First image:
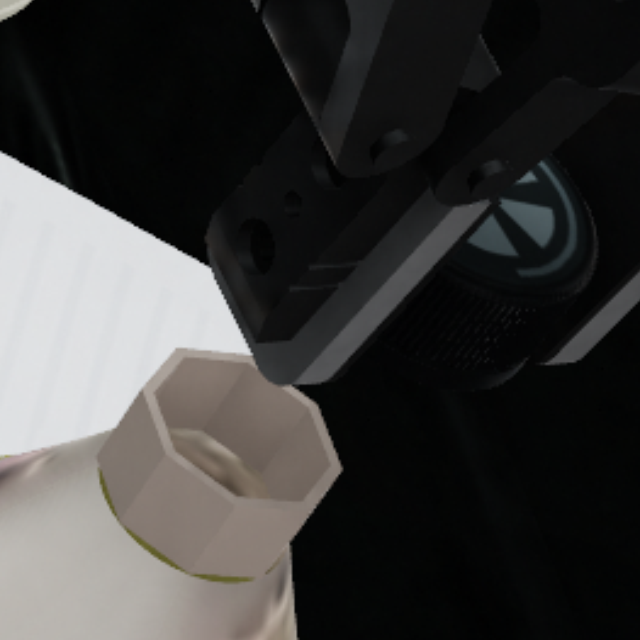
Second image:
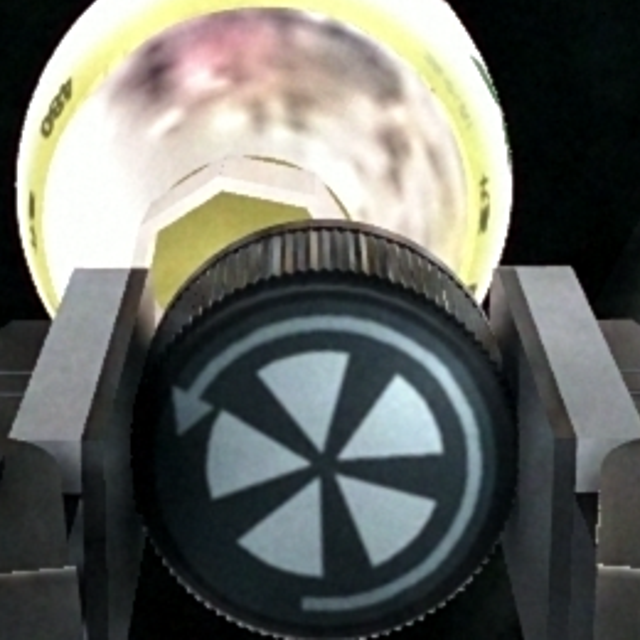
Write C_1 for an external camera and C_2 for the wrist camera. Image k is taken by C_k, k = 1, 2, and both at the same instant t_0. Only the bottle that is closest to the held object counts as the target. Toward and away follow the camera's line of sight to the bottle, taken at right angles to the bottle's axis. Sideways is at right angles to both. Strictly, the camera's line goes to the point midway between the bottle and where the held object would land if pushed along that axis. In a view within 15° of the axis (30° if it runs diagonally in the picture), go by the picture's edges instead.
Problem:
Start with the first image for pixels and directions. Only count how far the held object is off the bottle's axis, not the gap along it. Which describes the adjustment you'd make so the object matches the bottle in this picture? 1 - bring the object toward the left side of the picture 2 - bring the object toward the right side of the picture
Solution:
1

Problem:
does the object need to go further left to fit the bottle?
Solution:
yes

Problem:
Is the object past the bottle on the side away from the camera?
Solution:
Yes

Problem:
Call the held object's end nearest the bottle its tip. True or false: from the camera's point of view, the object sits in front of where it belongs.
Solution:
False

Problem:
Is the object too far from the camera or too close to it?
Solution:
Too far from the camera, by 6 mm.

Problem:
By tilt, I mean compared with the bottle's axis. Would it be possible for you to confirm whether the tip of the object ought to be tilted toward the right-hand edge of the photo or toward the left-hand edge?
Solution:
It ought to be tilted toward the right-hand edge.
